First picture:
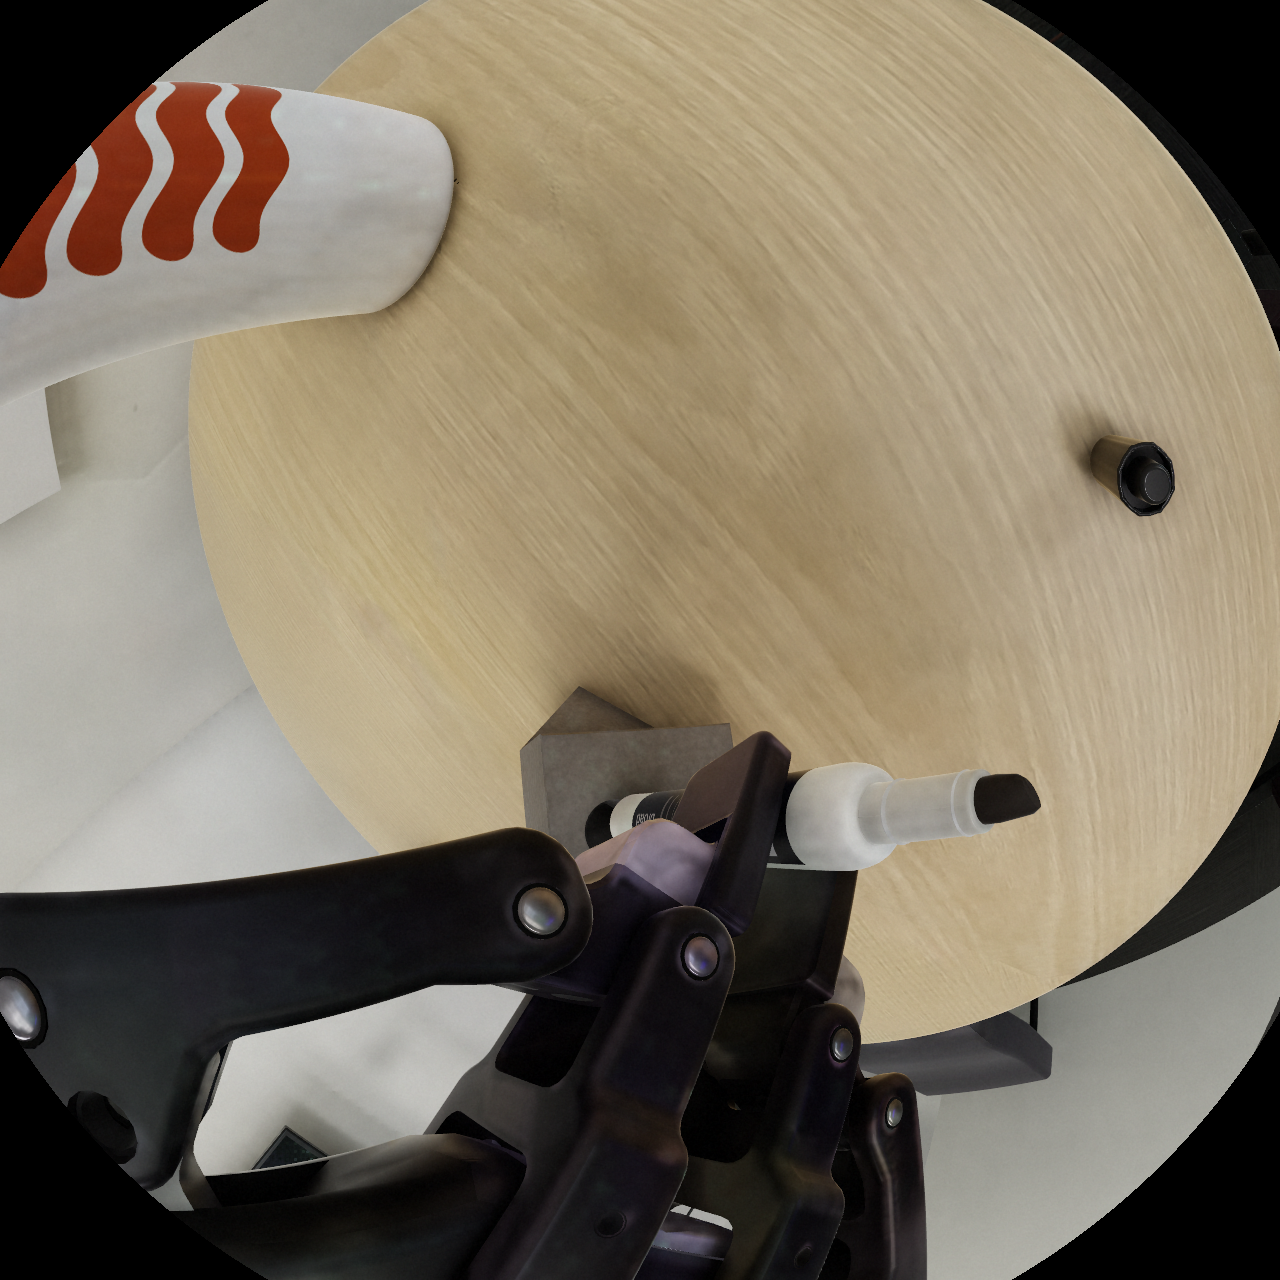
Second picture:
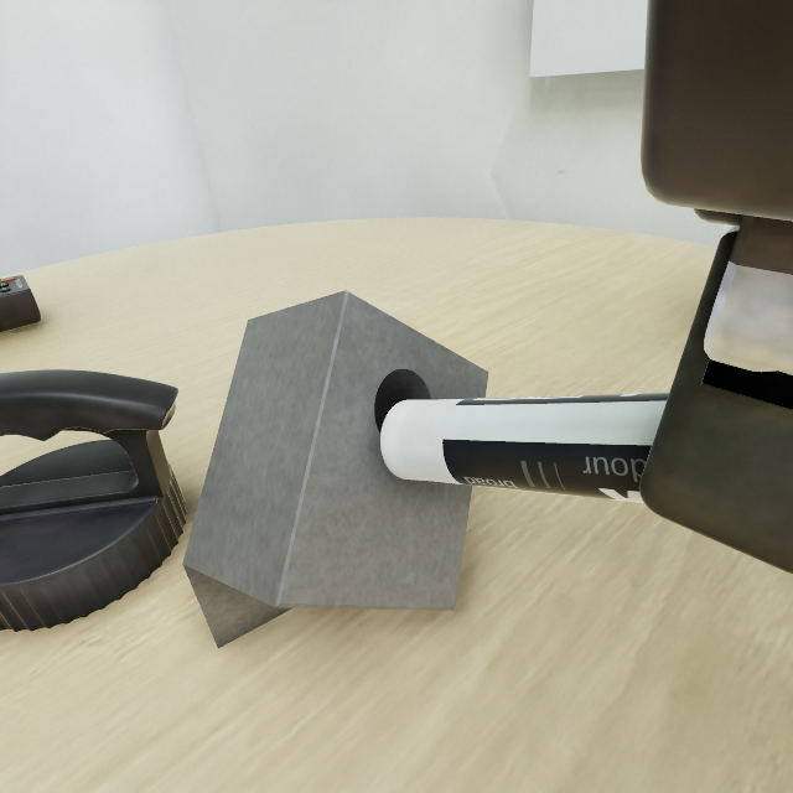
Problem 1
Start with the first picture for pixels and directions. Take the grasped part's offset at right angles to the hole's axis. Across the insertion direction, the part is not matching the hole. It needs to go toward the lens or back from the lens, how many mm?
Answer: Toward the lens, 6.3 mm.
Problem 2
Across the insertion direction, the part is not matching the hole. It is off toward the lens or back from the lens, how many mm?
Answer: Back from the lens, 6.3 mm.
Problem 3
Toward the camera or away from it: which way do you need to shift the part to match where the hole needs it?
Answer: Toward
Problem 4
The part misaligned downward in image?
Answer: No
